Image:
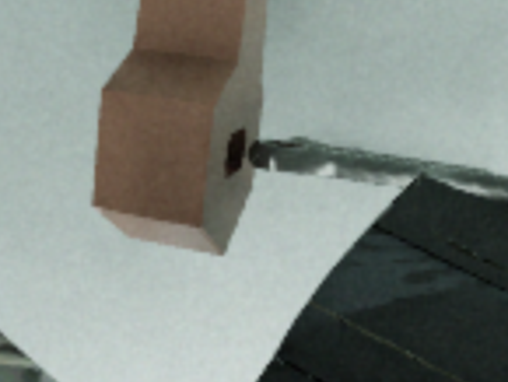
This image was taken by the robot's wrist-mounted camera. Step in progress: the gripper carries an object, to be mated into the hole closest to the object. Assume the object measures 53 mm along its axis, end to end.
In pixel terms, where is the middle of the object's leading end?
(248, 151)
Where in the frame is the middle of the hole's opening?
(236, 151)
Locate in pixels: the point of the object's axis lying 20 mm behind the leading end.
(379, 171)
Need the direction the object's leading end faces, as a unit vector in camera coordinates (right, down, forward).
[-0.97, -0.14, 0.18]
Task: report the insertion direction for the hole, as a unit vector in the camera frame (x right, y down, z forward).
[-0.97, -0.15, 0.19]
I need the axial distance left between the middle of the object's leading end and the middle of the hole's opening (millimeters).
1
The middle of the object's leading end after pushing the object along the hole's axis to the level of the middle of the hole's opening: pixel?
(241, 150)
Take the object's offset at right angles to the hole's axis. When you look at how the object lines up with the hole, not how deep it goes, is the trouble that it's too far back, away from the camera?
Yes
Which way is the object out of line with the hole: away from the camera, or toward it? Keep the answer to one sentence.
It is out of line away from the camera.
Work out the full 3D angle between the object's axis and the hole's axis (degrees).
1
